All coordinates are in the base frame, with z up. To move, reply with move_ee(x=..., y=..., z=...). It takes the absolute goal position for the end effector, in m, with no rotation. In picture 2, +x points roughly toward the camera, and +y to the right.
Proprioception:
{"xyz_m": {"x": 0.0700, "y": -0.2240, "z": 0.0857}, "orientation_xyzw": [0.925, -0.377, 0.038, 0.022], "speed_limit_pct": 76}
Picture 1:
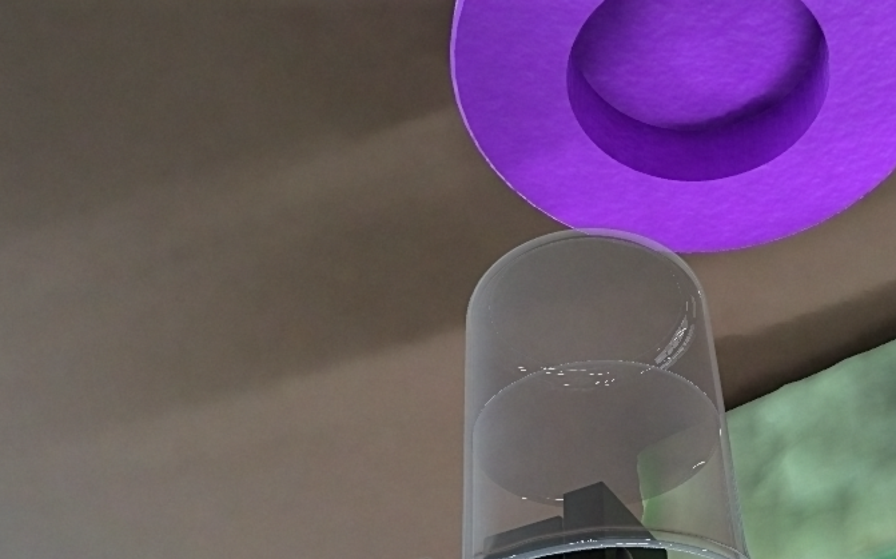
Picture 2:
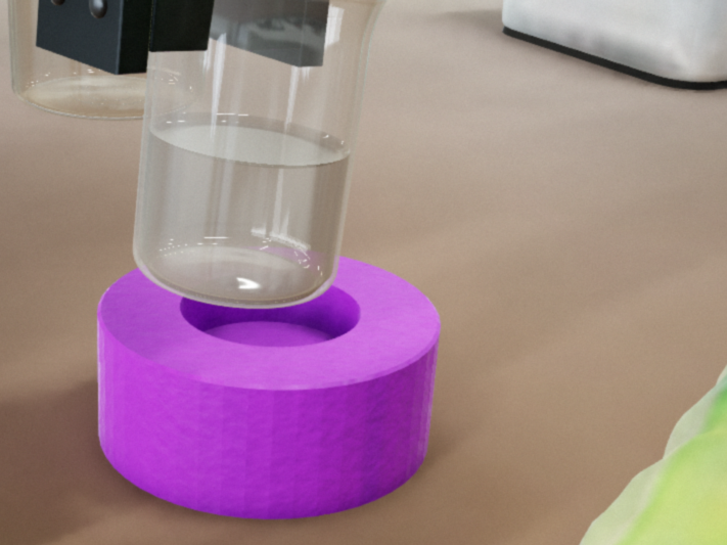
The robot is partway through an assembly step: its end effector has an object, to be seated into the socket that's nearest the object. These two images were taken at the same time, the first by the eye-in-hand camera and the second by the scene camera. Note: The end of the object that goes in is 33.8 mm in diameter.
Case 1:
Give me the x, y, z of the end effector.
{"x": 0.0700, "y": -0.2240, "z": 0.0857}
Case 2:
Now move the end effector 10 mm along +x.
move_ee(x=0.0800, y=-0.2240, z=0.0857)
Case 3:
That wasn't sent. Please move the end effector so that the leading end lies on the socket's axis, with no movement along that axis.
move_ee(x=0.0420, y=-0.2184, z=0.0857)
